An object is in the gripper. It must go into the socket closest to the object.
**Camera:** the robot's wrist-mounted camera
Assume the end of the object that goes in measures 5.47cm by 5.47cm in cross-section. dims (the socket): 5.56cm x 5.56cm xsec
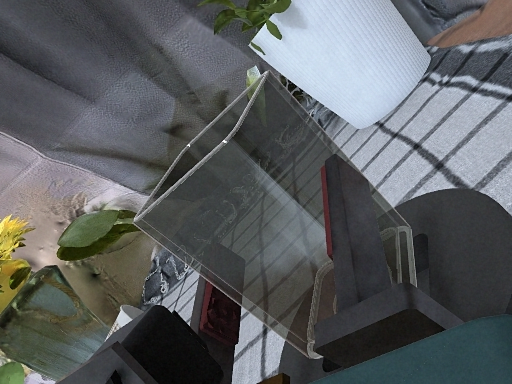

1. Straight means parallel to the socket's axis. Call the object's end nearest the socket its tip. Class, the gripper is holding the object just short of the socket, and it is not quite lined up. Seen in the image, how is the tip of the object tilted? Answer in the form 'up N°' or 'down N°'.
down 2°
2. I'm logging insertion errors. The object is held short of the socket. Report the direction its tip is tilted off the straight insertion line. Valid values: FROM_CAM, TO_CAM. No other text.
FROM_CAM
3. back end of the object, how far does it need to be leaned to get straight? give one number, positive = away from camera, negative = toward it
+4°
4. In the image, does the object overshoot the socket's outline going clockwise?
No.
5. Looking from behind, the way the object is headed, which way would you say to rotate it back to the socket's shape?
Clockwise.
